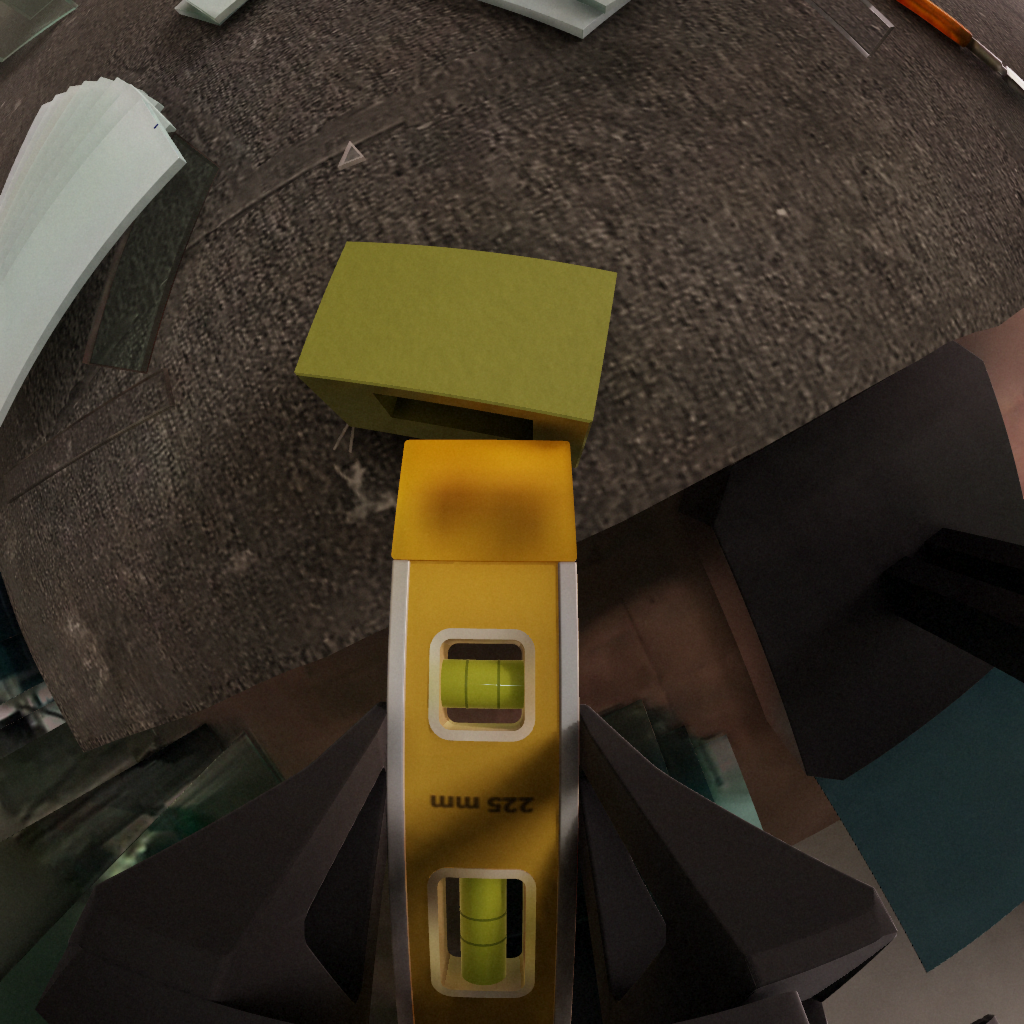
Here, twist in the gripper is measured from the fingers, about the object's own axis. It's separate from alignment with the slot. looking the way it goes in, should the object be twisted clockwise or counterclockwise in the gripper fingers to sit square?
clockwise
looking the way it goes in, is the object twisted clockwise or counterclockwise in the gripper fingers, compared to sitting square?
counterclockwise
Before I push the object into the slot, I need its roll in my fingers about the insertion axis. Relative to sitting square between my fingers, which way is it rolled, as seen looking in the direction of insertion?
Counterclockwise
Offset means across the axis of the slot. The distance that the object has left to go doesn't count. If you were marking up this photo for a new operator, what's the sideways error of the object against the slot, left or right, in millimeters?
Right, 9.4 mm
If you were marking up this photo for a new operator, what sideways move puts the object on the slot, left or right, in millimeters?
Left, 9.4 mm
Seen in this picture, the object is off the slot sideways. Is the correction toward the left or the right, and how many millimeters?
Toward the left, 9.4 mm
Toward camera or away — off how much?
6.6 mm toward the camera.
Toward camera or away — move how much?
6.6 mm away from the camera.
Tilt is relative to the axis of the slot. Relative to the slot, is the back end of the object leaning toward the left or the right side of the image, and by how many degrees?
Toward the right side, 10 degrees
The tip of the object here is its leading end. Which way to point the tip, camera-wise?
Toward the camera.
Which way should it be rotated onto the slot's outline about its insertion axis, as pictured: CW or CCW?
CCW
